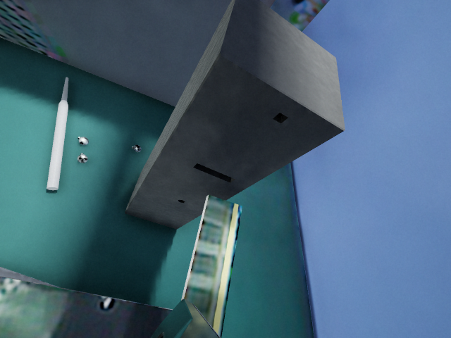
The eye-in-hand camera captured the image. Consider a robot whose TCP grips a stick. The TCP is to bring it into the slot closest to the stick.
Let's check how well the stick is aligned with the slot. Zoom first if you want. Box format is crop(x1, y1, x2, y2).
crop(130, 138, 330, 338)
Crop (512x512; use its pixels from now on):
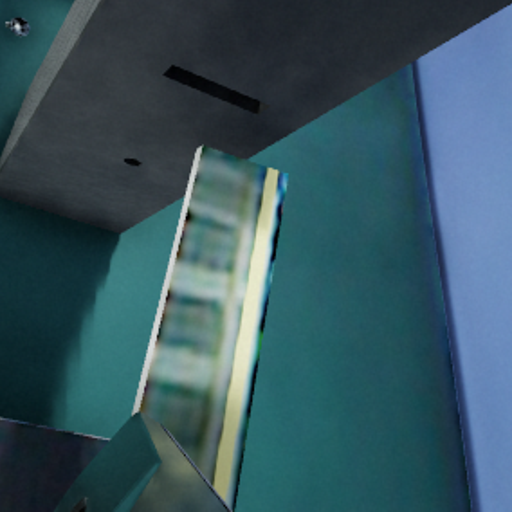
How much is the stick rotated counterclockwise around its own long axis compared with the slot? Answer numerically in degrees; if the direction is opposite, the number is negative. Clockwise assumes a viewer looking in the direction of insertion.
+1.6
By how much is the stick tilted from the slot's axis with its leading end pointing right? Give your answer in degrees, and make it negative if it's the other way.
+0.8
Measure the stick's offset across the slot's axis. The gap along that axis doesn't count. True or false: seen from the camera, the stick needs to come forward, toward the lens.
True
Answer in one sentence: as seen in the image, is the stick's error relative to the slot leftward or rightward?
Its error is rightward.
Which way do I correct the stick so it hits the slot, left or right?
left
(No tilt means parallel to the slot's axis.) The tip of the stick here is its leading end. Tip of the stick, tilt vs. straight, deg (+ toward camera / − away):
2.9°
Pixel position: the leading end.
[243, 161]
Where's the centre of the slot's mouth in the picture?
[217, 90]
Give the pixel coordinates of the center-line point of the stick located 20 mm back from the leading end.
[221, 276]
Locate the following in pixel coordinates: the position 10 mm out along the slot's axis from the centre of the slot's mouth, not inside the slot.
[206, 143]
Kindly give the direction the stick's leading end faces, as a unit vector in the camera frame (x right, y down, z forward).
[0.18, -0.87, 0.47]
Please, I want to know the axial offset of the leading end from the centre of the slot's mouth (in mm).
8.3
